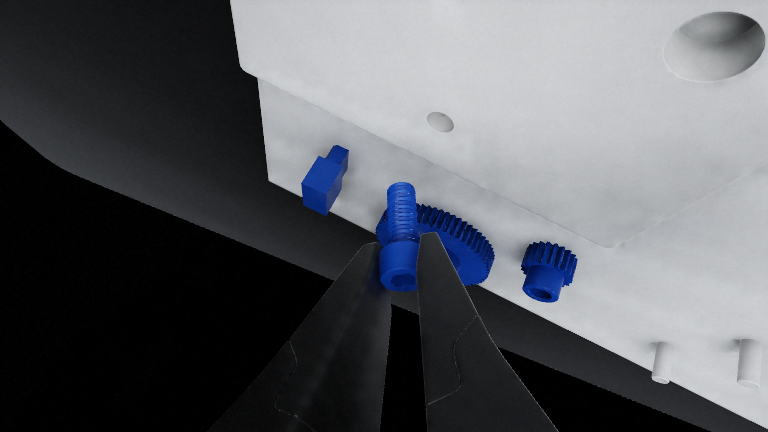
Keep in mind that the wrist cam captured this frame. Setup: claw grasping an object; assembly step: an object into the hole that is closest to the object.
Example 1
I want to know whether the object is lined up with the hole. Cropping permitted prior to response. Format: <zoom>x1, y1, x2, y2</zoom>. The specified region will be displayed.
<zoom>230, 30, 530, 330</zoom>
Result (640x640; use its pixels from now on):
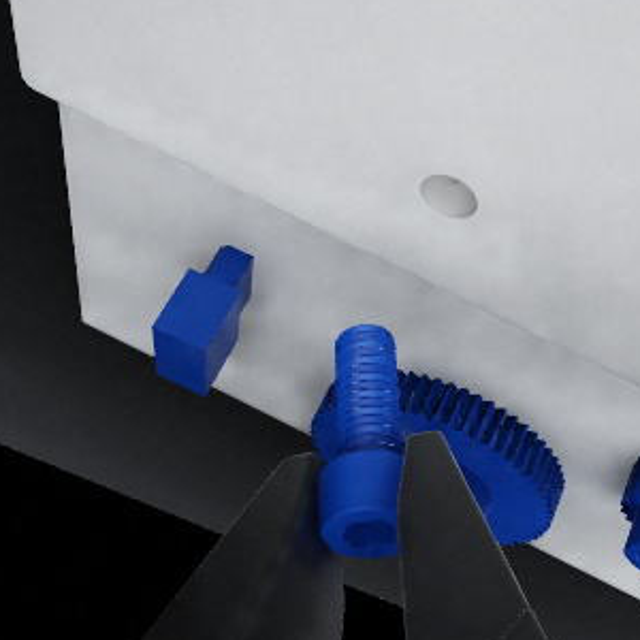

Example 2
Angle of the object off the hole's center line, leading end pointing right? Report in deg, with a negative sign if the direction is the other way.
-23

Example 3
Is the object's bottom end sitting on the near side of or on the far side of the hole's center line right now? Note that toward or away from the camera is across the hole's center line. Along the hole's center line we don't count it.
near side

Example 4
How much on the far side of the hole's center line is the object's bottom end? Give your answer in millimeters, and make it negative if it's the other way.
-5

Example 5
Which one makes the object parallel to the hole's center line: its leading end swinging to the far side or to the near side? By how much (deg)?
12° to the near side

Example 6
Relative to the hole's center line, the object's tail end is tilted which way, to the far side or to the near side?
near side

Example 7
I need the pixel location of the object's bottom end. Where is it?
[365, 343]

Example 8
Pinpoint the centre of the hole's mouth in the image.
[448, 198]

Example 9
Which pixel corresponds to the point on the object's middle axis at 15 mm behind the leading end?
[369, 439]

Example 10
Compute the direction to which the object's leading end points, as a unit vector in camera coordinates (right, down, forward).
[-0.01, -0.82, 0.58]

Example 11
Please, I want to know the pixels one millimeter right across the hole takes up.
6.7

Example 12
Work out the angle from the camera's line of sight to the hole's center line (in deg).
51

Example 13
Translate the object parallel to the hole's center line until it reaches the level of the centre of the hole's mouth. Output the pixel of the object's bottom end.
[450, 175]
